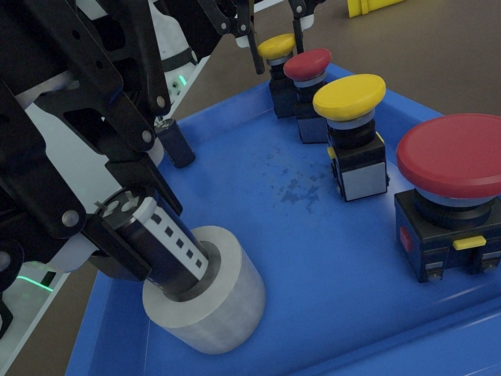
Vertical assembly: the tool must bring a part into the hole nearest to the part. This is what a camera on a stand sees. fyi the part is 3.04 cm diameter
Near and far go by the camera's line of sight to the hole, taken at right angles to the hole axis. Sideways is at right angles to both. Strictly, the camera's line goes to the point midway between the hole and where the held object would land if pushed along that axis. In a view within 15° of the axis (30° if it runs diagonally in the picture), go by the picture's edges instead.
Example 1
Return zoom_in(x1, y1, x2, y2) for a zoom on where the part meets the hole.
zoom_in(90, 170, 250, 330)
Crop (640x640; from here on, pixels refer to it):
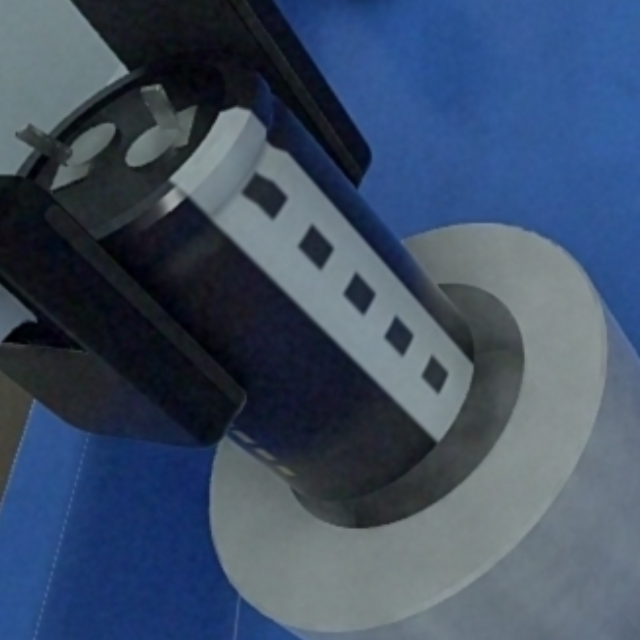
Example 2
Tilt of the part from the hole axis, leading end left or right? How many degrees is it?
right, 0.8°
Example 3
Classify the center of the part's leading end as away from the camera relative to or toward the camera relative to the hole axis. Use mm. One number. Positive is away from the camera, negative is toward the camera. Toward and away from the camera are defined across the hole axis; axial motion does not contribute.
3.1
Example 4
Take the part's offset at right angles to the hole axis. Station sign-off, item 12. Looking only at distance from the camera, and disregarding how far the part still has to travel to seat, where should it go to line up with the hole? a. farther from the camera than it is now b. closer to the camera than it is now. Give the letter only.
b
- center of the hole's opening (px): [402, 394]
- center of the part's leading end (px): [376, 393]
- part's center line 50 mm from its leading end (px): [133, 157]
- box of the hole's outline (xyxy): [283, 283, 524, 528]
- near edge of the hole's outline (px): [475, 468]
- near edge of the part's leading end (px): [434, 454]
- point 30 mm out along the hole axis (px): [278, 264]
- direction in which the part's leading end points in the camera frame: [0.35, 0.70, 0.62]
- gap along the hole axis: 0.6 mm
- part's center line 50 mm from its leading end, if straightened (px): [140, 153]
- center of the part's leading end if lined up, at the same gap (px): [400, 392]
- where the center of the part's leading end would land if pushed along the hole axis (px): [379, 396]
